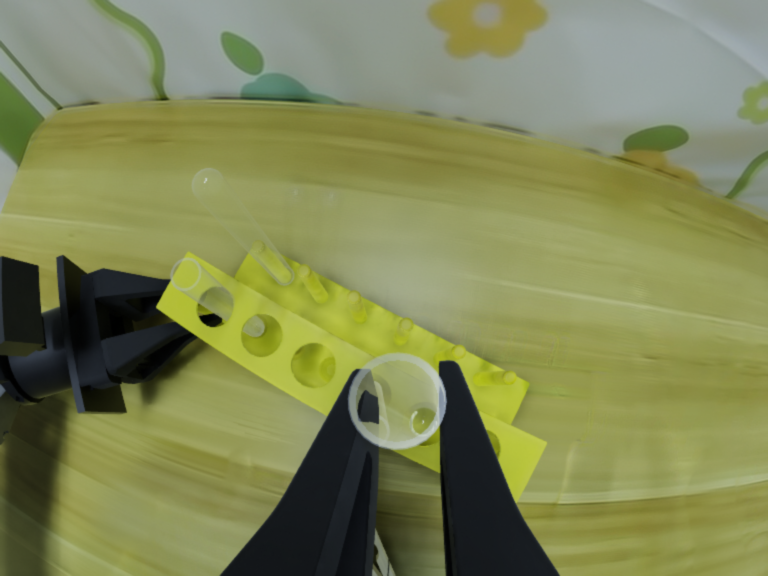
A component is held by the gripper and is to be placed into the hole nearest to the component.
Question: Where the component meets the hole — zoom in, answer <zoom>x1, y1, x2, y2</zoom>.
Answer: <zoom>360, 370, 460, 470</zoom>
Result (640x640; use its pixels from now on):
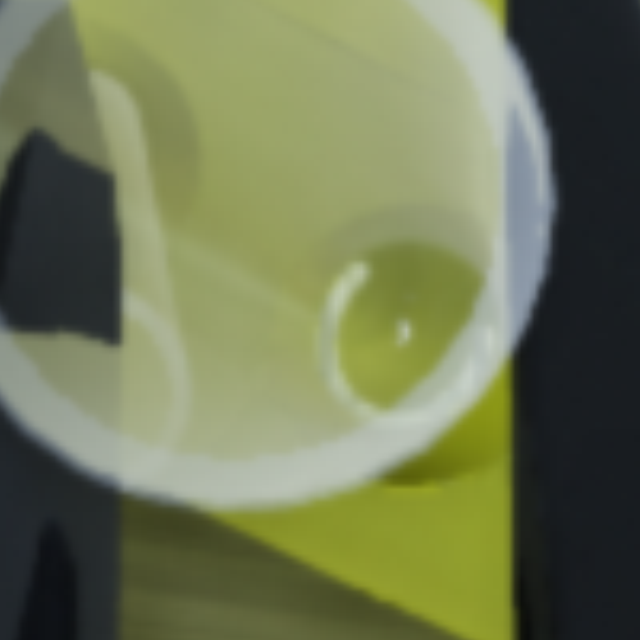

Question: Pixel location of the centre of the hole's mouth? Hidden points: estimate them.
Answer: (415, 348)

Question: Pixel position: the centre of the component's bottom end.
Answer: (409, 334)

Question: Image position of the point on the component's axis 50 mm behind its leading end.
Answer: (382, 314)

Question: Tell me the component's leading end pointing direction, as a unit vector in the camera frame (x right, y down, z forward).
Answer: [0.13, 0.35, 0.93]

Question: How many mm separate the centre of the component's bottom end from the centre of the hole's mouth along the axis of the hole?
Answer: Unclear from nearly end-on: roughly 0 to 15 mm. A look from the side would help.

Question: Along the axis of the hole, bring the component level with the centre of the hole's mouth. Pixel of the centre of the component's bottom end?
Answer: (394, 323)

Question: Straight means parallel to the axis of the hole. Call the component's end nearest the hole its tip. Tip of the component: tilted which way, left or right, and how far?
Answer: 8° to the right

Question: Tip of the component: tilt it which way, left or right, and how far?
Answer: 8° to the left

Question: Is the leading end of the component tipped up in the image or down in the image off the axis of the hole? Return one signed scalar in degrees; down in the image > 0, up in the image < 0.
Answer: 7

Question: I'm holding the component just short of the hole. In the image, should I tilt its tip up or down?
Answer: Up

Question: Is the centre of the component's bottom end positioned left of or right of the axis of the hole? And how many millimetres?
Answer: left, 1.7 mm

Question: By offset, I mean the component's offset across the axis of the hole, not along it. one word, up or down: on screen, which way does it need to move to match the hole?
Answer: down

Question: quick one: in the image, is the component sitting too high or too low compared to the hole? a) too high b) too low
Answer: a

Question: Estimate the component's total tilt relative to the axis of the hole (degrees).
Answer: 11°
